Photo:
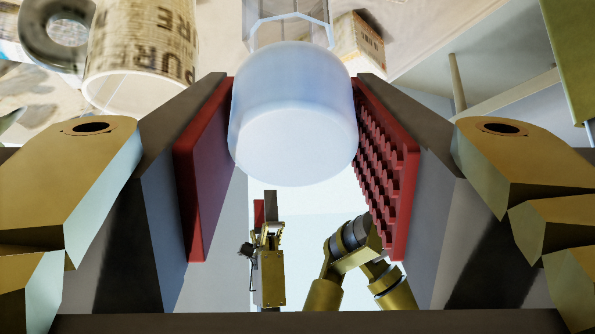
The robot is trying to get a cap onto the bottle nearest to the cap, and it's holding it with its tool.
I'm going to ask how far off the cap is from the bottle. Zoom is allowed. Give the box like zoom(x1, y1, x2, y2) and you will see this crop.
zoom(120, 0, 410, 290)
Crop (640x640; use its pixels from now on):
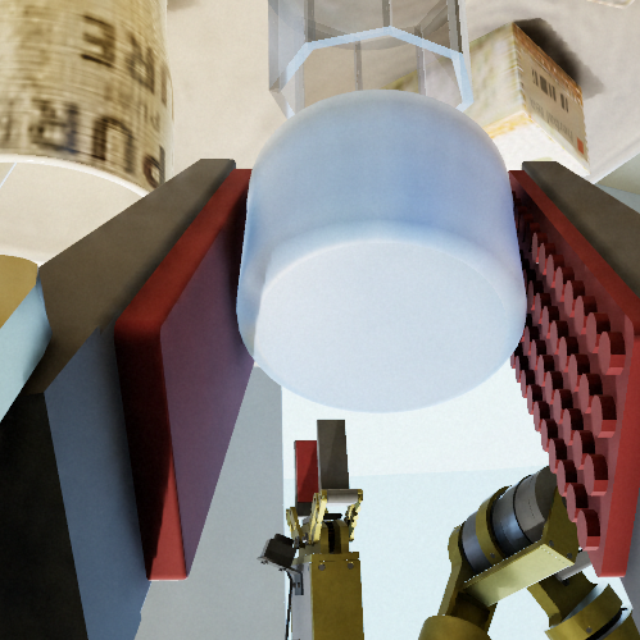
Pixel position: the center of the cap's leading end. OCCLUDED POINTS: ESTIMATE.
(379, 200)
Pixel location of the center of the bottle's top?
(373, 96)
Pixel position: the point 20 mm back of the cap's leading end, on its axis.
(382, 318)
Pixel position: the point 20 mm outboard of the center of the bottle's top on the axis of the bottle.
(380, 237)
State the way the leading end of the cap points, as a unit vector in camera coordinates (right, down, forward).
[-0.02, -0.77, 0.64]
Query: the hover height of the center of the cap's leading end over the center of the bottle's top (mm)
15 mm
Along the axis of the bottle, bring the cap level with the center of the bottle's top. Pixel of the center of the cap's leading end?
(374, 94)
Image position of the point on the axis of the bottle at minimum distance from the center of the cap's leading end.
(378, 201)
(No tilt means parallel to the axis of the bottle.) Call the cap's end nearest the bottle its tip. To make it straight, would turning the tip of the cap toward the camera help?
Yes
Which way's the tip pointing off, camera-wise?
Away from the camera.
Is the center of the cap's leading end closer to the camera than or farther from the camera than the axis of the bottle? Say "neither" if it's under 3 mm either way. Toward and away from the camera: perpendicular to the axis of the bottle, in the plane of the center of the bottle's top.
neither
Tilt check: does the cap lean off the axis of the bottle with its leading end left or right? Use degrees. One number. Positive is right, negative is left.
1.1
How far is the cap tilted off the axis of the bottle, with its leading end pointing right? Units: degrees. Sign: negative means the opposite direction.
1.1
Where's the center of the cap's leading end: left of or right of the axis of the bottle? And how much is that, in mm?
0 mm
